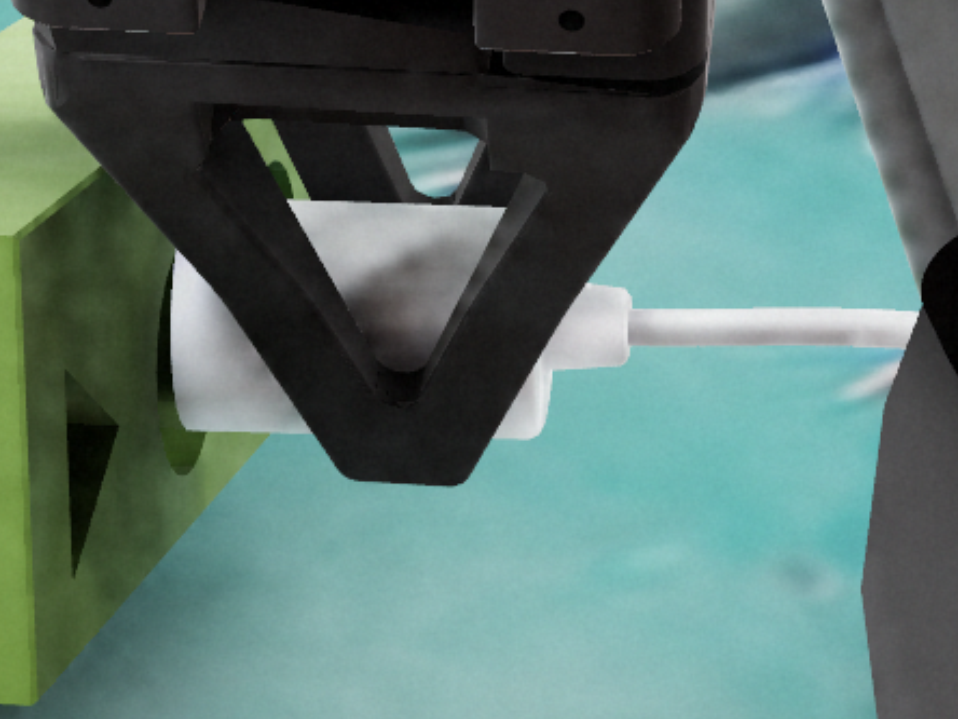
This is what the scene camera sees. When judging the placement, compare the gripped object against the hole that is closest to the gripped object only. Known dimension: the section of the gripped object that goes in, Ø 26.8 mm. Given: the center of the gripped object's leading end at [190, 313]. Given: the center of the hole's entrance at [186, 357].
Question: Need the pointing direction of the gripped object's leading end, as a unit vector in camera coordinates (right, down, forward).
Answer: [-0.99, -0.03, 0.15]
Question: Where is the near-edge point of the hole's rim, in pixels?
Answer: [156, 357]
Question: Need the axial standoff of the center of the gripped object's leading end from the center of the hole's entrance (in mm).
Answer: 2.1 mm
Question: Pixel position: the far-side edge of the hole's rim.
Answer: [215, 358]
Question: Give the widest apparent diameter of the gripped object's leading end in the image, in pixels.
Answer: 234 px
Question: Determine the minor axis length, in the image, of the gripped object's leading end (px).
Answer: 39 px
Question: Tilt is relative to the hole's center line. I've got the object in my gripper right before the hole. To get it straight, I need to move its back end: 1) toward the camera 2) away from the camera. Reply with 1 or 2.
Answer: 1
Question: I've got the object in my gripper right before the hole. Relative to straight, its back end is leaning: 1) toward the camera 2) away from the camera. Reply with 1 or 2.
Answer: 2
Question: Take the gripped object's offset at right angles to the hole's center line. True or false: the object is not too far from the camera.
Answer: True
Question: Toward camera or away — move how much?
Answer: 7.0 mm away from the camera.
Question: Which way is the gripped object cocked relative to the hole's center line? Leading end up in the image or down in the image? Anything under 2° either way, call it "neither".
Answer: neither
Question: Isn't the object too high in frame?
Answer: Yes
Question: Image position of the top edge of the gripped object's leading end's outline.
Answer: [194, 196]
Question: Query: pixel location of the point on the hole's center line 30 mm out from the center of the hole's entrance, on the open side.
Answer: [439, 366]
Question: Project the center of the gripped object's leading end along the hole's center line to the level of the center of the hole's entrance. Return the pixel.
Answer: [173, 313]
